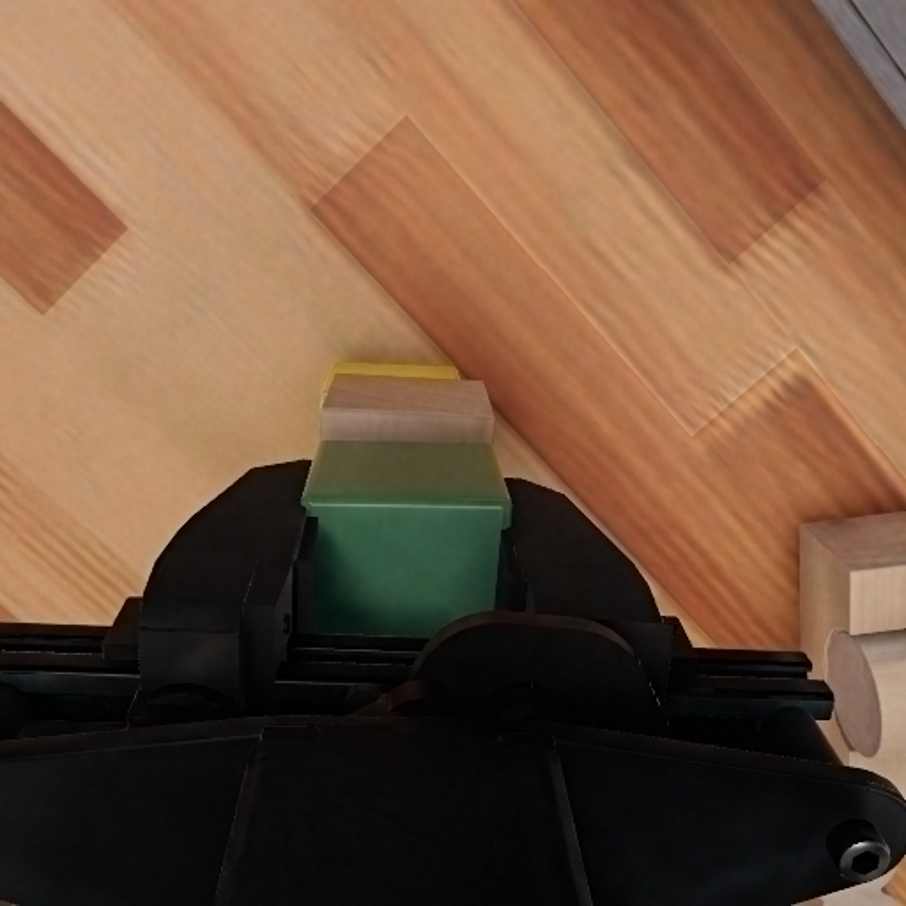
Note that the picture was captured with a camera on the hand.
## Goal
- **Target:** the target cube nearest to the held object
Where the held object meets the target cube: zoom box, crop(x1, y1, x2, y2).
crop(280, 290, 640, 650)
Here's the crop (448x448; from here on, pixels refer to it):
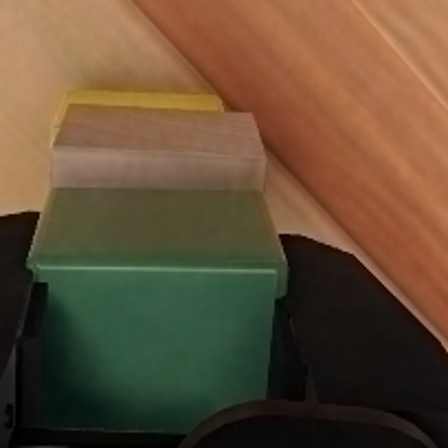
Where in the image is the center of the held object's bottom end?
(155, 290)
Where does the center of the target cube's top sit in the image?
(154, 252)
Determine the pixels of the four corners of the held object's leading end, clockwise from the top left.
(46, 183), (267, 187), (257, 390), (48, 388)
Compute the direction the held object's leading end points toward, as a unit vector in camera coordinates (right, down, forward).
[-0.05, -0.30, 0.95]
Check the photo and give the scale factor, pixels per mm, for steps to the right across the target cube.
7.2
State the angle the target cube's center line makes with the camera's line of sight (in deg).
19
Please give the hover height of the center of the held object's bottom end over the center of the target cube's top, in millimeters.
8.2
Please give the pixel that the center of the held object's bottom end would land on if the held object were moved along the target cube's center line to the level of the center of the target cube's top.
(156, 269)
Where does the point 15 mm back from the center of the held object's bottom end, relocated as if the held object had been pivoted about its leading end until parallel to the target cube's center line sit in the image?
(154, 334)
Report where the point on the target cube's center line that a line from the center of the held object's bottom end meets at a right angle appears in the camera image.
(154, 272)
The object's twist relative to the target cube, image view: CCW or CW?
CCW
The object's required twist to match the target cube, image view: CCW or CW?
CW
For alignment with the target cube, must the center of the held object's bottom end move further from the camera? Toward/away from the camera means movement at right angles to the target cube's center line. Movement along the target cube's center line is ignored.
no
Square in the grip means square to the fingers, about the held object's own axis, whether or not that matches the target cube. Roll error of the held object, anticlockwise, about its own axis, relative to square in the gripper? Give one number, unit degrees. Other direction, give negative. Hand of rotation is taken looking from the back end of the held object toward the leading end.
2
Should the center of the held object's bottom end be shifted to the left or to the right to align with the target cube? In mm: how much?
0.2 mm left
